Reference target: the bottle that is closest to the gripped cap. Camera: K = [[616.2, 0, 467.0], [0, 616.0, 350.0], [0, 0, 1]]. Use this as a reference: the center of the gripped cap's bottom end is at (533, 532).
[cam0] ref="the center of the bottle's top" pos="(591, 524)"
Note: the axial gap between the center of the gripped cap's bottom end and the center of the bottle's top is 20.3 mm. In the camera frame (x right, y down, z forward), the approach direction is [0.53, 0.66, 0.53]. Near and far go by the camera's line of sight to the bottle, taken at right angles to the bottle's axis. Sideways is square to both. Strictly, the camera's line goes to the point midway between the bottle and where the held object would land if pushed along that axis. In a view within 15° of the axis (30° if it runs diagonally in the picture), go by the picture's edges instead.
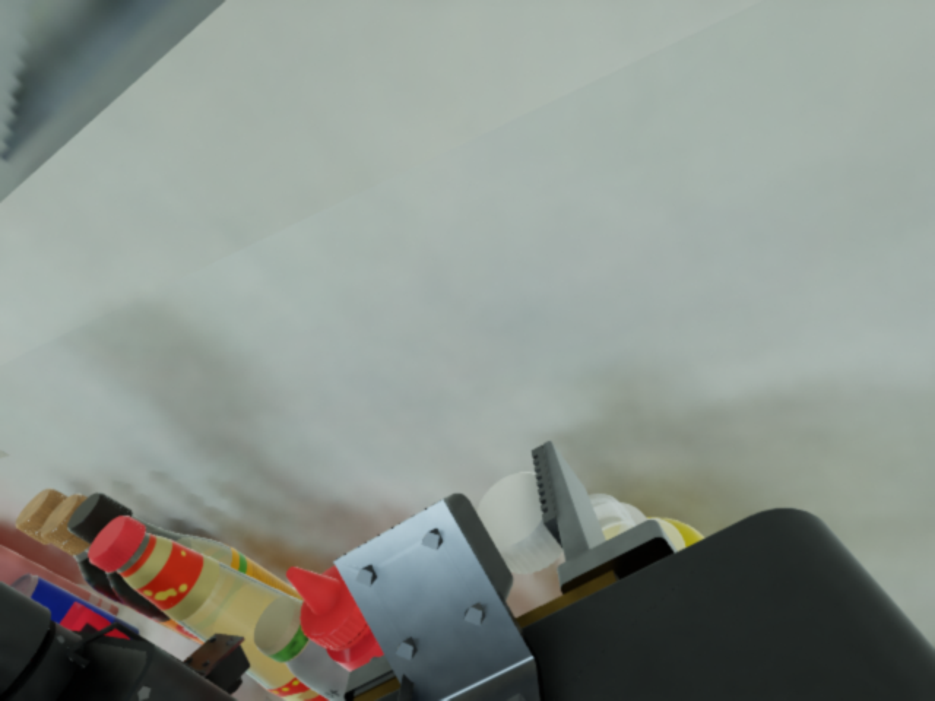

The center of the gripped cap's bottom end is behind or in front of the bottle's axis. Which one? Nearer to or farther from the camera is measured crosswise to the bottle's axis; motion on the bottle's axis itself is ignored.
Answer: In front
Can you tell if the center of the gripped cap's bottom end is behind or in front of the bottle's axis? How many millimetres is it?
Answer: In front, 2.6 mm
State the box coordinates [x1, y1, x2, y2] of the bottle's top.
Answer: [559, 493, 625, 557]
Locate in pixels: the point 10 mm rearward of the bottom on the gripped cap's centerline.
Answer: (518, 516)
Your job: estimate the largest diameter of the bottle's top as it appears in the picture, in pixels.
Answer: 71 px
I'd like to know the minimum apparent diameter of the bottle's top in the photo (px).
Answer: 58 px
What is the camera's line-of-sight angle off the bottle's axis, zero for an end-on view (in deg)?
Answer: 39°
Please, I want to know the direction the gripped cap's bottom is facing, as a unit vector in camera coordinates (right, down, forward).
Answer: [0.54, 0.66, 0.52]
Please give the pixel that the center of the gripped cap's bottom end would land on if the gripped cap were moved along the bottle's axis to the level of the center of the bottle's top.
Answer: (561, 561)
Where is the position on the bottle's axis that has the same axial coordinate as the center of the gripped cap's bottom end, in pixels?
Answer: (566, 493)
